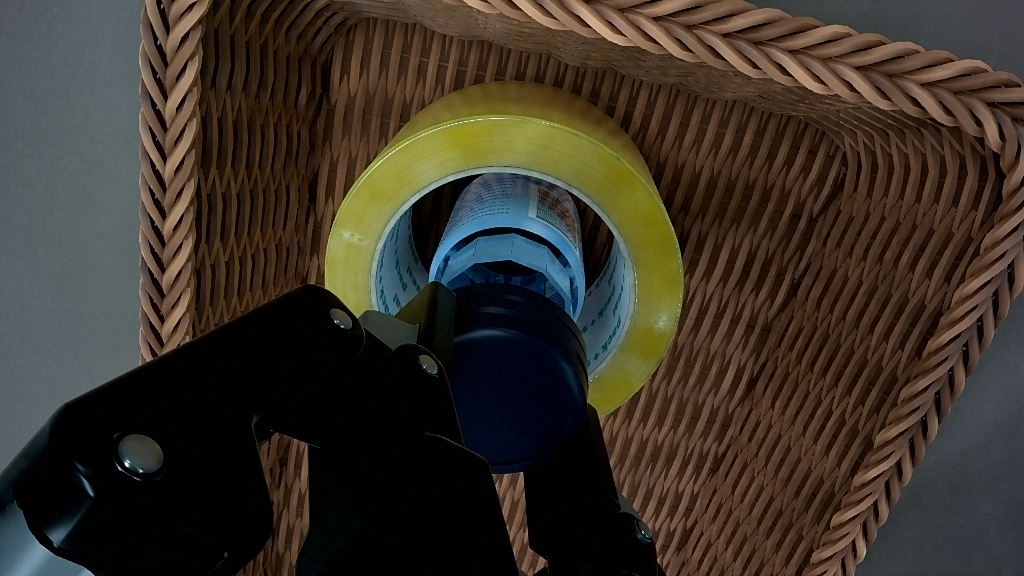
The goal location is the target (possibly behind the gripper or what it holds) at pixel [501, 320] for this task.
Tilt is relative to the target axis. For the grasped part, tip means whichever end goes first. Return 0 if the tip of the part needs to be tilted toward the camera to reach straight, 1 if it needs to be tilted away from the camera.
1

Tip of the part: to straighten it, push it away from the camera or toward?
Away

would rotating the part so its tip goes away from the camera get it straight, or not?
yes
